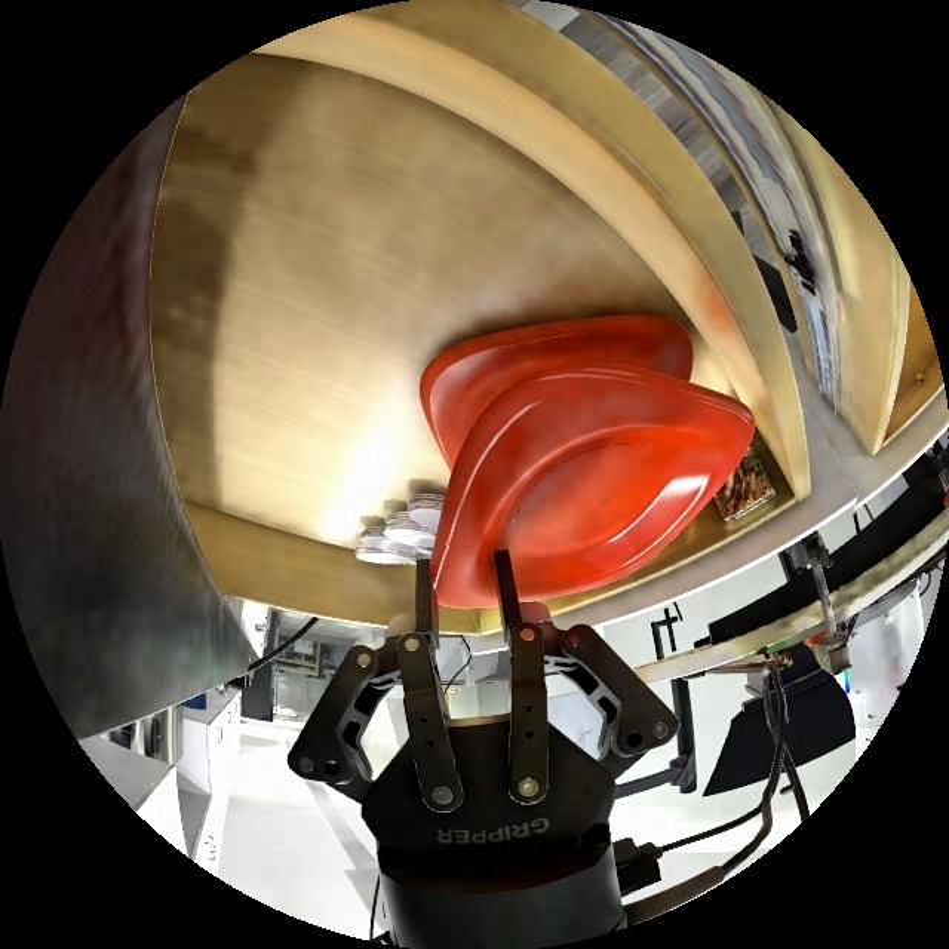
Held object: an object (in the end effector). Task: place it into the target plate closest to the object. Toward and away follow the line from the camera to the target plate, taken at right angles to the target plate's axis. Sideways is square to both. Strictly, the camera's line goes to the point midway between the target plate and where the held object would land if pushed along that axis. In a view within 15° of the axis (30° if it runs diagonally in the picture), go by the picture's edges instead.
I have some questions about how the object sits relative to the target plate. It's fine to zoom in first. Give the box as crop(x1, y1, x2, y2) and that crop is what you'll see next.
crop(350, 140, 820, 610)
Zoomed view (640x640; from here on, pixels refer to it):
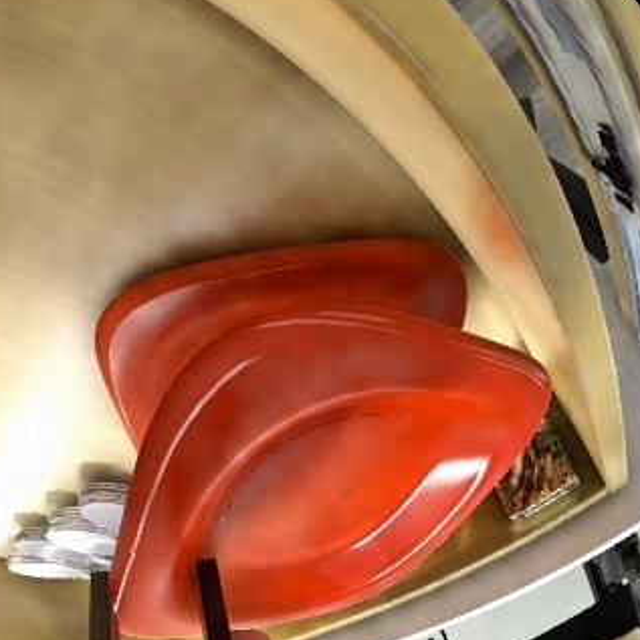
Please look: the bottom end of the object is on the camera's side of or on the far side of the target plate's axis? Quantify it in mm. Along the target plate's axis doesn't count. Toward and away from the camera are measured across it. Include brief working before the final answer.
Leading end at (328, 497), target plate at (296, 409)
Gap along the axis ≈ 56.3 mm
Pushed straight in, it lands at (294, 382)
Its miss has a component of 26.5 px towards the camera
Scale that way ≈ 1.49 px/mm
Offset = 26.5 / 1.49 = 17.8 mm
Answer: 17.8 mm to the camera's side
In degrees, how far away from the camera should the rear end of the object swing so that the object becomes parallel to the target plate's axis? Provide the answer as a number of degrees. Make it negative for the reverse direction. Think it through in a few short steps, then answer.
If it were straight, the object would be seen about 63° from end-on
It's seen about 61° from end-on
Its rear end leans 63 - 61 = 2° towards the camera, so its leading end points away from the camera
Answer: 2
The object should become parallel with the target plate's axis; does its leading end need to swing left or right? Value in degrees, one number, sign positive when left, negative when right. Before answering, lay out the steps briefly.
Leading end at (328, 497)
10 mm back along its center line: (340, 520)
If it were straight, that would be at (334, 523)
The difference has a component of 5.8 px right
At about 2.91 px/mm, that's 5.8 / 2.91 = 2.0 mm
Its rear end leans asin(2.0 / 10) = 12° that way, so its leading end points left
Answer: -12
